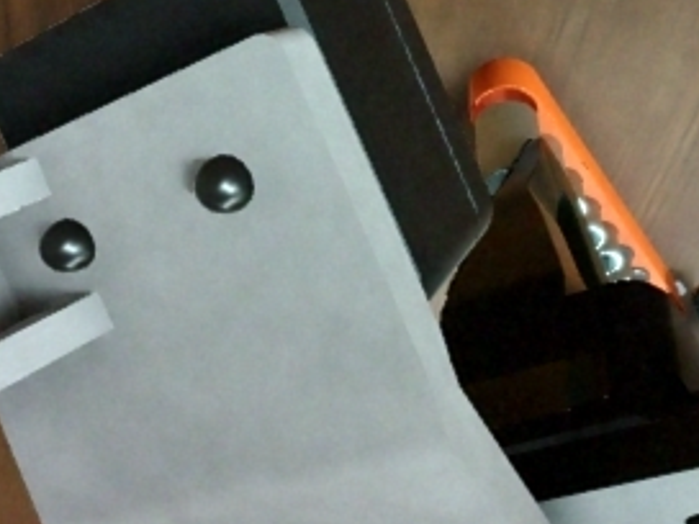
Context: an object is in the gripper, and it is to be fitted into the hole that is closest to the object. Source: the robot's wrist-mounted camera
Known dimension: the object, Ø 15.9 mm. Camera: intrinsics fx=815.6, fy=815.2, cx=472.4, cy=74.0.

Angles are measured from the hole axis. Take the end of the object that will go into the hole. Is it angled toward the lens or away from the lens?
Toward the lens
